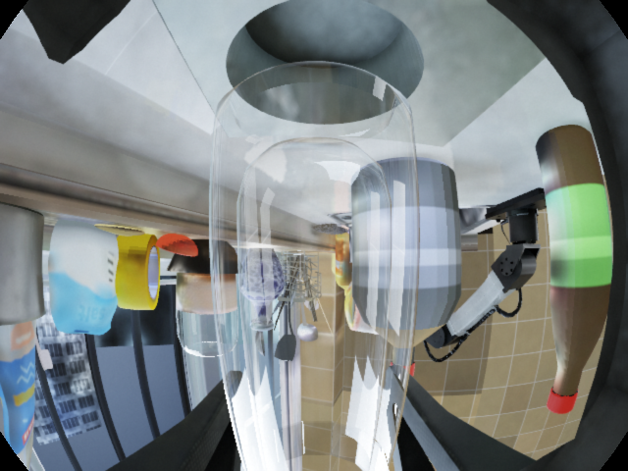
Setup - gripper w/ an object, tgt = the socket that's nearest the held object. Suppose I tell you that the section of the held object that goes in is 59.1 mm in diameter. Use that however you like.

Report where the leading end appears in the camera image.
(313, 109)
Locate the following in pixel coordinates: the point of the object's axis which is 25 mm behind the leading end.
(314, 186)
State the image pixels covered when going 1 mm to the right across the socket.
3.2
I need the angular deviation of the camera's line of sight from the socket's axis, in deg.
48°
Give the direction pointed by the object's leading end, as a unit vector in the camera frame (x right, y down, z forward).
[-0.01, -1.00, -0.02]
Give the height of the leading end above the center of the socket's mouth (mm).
10.5 mm
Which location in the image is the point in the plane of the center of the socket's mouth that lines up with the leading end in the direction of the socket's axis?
(313, 84)
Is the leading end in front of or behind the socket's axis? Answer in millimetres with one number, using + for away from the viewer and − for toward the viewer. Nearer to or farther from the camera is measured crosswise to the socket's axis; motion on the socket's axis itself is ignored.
4.2
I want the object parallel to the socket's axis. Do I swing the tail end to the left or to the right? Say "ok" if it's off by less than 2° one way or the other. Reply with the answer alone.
ok
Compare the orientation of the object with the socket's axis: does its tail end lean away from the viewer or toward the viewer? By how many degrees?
away, 7°
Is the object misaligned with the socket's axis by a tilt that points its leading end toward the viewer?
yes
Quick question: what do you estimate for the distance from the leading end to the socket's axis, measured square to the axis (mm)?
5.7 mm
